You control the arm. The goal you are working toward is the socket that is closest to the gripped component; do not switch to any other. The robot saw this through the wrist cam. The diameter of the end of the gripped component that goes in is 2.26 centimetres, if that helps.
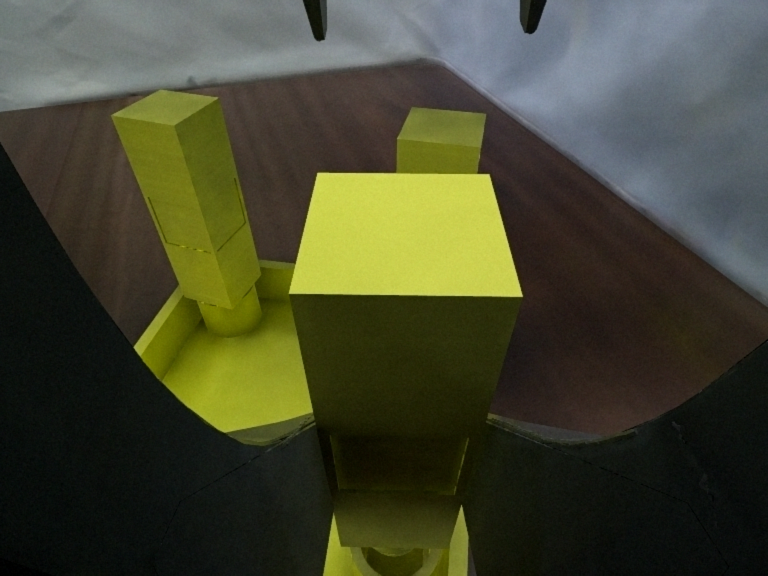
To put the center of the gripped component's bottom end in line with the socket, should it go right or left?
right
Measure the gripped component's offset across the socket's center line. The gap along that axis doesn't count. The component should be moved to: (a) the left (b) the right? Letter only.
b
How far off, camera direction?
2 mm too far from the camera.
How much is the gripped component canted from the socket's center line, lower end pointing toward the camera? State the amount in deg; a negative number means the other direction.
-1
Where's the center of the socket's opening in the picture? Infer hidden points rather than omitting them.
(395, 538)
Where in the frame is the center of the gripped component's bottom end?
(394, 523)
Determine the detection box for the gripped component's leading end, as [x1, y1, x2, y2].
[363, 492, 424, 557]
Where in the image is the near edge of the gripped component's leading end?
(392, 557)
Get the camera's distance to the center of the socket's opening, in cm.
18.3 cm
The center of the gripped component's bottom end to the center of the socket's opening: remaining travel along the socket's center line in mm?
9 mm
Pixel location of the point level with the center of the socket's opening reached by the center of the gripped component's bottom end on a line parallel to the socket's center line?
(393, 532)
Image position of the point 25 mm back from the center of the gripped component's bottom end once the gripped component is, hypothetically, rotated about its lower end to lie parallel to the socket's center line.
(395, 491)
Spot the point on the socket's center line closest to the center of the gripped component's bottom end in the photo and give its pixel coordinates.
(396, 528)
